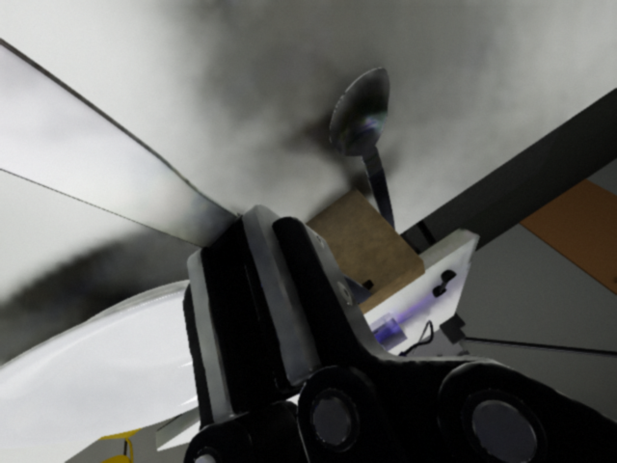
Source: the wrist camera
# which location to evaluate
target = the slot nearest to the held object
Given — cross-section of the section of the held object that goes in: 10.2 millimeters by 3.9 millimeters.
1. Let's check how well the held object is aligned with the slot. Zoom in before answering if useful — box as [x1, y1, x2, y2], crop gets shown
[310, 240, 410, 340]
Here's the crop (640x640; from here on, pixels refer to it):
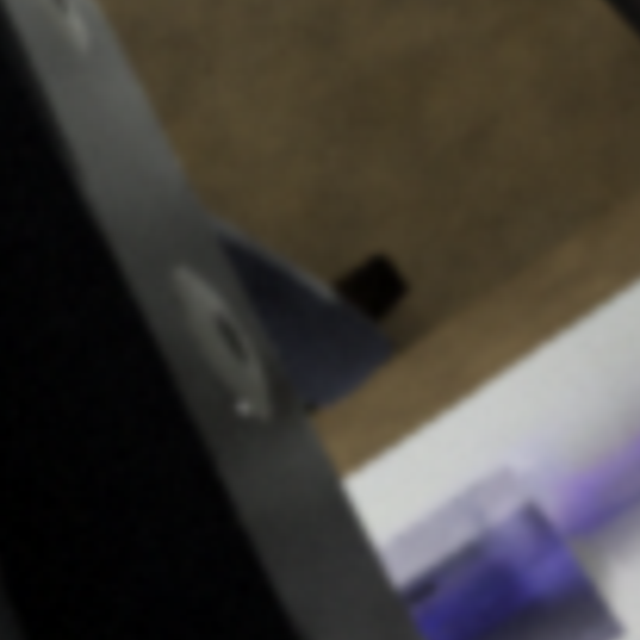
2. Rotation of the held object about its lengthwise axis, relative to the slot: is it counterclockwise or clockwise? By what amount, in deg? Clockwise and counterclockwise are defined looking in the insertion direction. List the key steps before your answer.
Across its leading end, its midline runs from (320, 400) to (392, 338)
Matched to the slot, that would run from (318, 397) to (394, 341)
So it's rolled about 5° counterclockwise
=> counterclockwise, 5°
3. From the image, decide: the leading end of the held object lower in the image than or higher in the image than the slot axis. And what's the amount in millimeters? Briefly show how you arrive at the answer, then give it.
Leading end at (356, 369), slot at (348, 307)
Gap along the axis ≈ 0.4 mm
Pushed straight in, it lands at (357, 370)
Its miss has a component of 63.7 px toward the bottom of the picture
Scale that way ≈ 10.47 px/mm
Offset = 63.7 / 10.47 = 6.1 mm
=> lower, 6.1 mm
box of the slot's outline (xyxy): [287, 253, 407, 356]
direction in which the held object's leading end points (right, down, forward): [0.48, 0.34, 0.81]
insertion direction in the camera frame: [0.41, 0.43, 0.81]
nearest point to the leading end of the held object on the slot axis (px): (347, 306)
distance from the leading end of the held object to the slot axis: 6.1 mm
